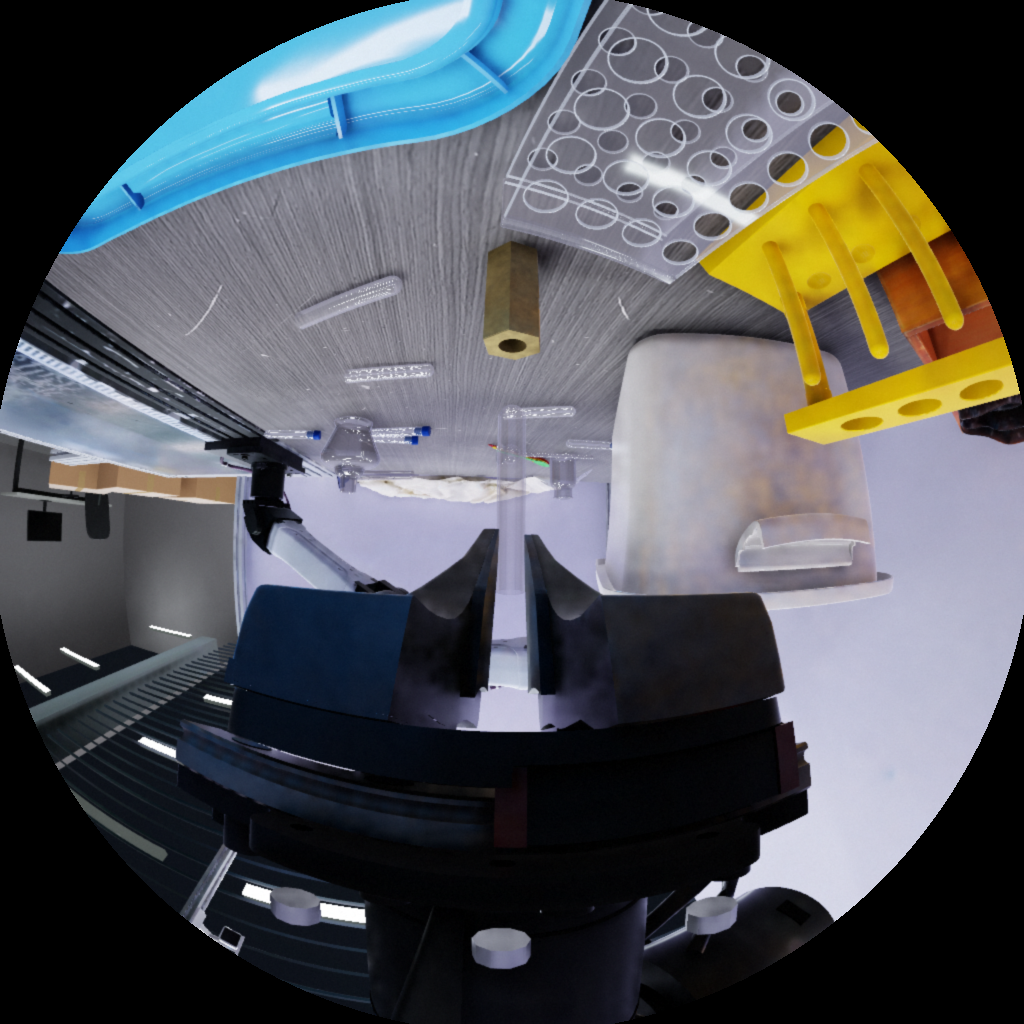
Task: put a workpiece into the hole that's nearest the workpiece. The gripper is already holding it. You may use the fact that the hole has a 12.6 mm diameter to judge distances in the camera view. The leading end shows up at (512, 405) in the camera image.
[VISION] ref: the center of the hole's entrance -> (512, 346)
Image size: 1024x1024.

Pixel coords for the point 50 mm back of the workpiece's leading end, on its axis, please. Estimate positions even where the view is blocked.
(510, 524)

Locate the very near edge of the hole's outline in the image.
(512, 338)

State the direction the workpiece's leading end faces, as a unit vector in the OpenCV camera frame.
[0.01, -1.00, 0.00]

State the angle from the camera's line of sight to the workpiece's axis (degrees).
73°

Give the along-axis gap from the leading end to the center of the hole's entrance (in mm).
29.0 mm

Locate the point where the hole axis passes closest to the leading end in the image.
(511, 404)

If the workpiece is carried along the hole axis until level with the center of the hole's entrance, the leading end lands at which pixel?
(512, 346)

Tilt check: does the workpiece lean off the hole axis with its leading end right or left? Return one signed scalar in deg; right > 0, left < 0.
0

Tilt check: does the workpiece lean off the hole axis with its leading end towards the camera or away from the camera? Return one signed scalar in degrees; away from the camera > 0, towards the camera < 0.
-4

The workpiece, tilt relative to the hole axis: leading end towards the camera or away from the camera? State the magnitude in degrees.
towards, 4°
